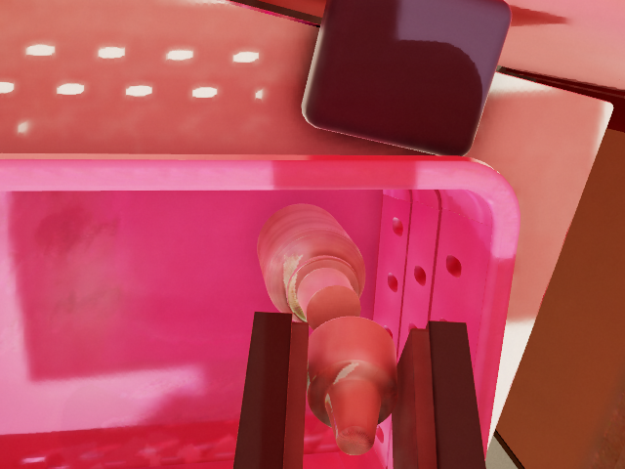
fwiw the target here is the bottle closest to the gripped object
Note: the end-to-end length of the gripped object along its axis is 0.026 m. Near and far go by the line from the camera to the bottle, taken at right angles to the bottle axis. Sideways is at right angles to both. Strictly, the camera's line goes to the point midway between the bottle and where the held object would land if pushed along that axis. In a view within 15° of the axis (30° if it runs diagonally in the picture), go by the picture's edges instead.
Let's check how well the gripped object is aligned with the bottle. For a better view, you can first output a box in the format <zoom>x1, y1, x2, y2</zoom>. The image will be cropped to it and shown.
<zoom>200, 179, 490, 469</zoom>
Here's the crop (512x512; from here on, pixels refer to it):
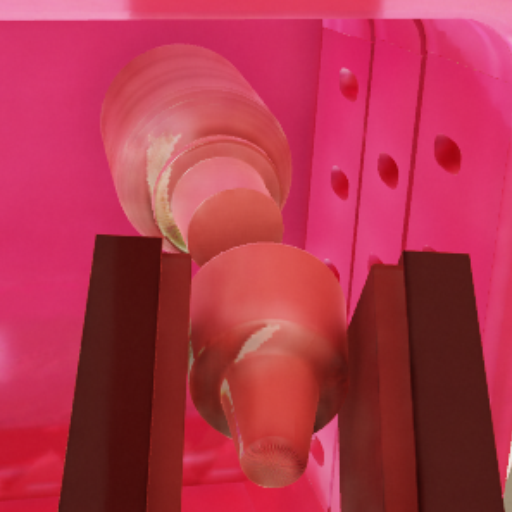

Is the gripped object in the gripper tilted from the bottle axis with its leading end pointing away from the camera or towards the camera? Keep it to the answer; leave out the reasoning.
towards

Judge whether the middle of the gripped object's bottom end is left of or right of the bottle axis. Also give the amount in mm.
left, 0.9 mm

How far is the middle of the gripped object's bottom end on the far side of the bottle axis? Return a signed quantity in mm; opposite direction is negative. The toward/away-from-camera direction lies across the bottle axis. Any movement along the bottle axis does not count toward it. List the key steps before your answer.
Leading end at (263, 307), bottle at (235, 234)
Gap along the axis ≈ 15.7 mm
Pushed straight on, it lands at (235, 248)
Its miss has a component of 13.0 px away from the camera
Scale that way ≈ 6.88 px/mm
Offset = 13.0 / 6.88 = 1.9 mm
Answer: +1.9

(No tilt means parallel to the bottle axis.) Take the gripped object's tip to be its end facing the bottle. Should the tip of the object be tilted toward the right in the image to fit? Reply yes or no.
no

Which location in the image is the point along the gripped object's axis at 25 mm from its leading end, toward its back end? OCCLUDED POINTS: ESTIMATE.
(273, 461)

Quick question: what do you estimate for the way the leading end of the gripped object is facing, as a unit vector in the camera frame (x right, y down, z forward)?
[0.01, -0.45, 0.89]

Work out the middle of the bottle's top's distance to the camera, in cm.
15.5 cm
